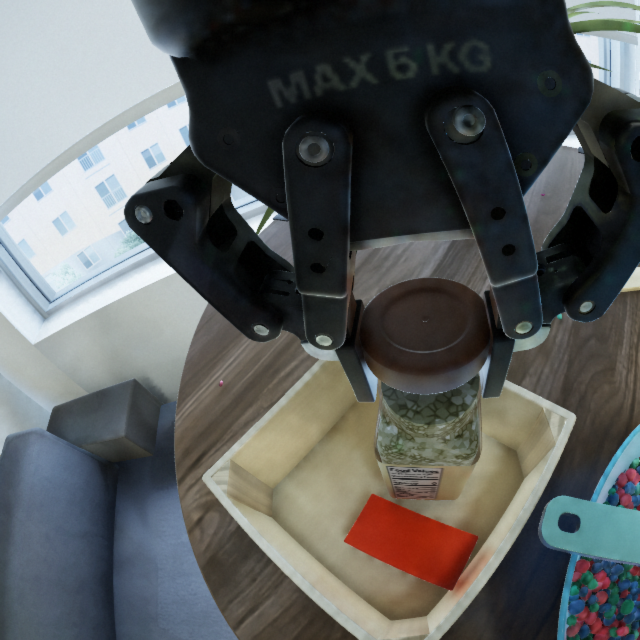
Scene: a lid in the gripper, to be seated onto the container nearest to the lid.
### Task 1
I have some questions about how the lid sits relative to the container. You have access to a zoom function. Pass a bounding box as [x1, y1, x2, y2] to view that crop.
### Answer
[340, 240, 550, 450]
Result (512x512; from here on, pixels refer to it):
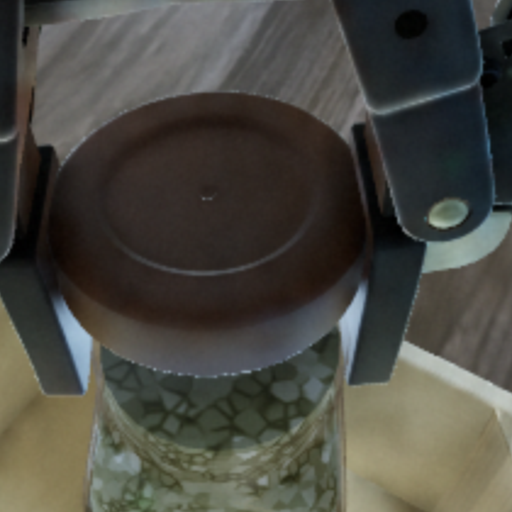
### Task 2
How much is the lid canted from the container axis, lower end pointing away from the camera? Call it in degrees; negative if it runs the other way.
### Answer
-3.6
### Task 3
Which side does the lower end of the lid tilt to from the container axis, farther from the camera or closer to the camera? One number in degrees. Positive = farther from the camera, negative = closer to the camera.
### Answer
-3.6
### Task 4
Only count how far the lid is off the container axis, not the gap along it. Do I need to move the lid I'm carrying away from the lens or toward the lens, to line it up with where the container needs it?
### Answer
I need to move it toward the lens.
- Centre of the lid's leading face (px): (210,246)
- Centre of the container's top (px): (220,335)
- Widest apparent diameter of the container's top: 262 px
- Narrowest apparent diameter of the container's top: 222 px
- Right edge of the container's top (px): (352,329)
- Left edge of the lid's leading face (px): (57,252)
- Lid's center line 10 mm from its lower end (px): (207,196)
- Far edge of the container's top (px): (217,231)
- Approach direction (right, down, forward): [0.27, 0.67, 0.70]
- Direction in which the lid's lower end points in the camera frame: [0.26, 0.71, 0.65]
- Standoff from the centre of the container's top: 4.2 mm
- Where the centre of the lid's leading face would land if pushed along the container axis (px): (210,264)
